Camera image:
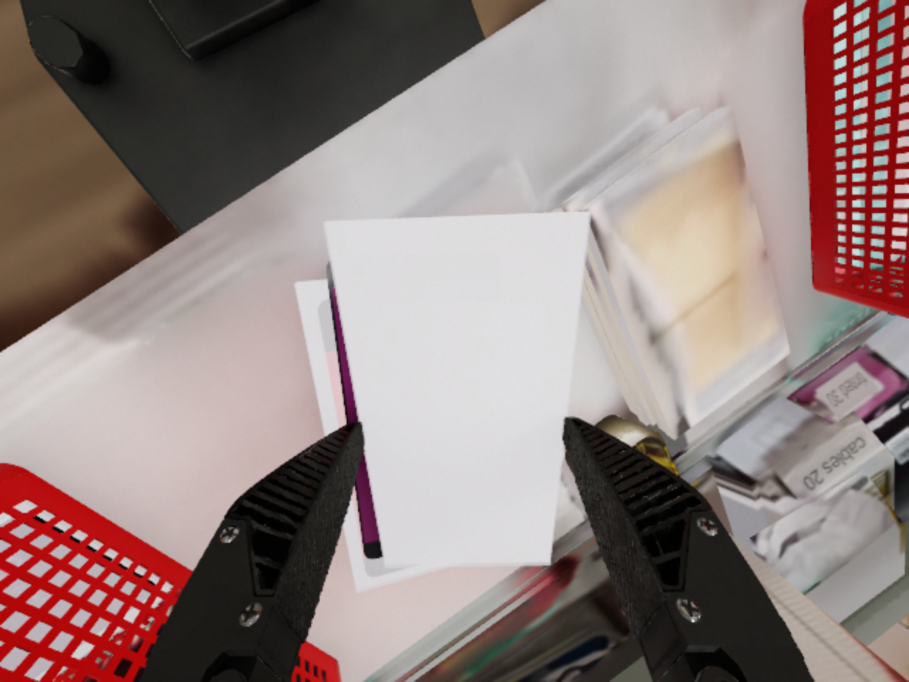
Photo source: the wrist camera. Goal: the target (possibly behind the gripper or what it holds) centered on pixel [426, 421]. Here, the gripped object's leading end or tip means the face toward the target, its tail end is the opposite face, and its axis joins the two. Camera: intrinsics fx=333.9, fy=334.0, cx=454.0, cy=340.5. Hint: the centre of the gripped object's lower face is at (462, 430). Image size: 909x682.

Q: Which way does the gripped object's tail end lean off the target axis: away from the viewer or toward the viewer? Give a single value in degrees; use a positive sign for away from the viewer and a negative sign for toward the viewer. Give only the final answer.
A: +0.6
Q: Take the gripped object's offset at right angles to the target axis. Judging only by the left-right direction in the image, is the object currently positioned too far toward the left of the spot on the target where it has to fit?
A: No
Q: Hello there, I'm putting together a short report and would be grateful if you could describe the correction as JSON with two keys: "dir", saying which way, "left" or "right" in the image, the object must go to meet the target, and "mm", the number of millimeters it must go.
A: {"dir": "left", "mm": 13.9}
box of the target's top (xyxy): [322, 250, 501, 562]
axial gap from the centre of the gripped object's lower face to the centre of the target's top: 21.9 mm
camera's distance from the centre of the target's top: 17.0 cm
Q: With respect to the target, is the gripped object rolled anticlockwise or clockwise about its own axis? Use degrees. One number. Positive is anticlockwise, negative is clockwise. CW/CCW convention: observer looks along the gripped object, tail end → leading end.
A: +1.6
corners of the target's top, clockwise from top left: (322, 255), (501, 250), (495, 530), (364, 562)
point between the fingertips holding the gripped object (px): (462, 402)
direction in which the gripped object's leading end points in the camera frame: [0.01, -0.39, 0.92]
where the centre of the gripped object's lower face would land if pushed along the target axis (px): (450, 406)
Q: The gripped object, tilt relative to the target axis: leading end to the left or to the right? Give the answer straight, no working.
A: right
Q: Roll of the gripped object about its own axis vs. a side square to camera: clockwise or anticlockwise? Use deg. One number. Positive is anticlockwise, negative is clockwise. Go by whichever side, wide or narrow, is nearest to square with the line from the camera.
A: +0.4
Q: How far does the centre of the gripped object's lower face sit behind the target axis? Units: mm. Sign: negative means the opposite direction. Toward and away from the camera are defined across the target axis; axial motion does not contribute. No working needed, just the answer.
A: -1.9
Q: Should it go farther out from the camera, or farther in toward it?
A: Farther out from the camera, 1.9 mm.
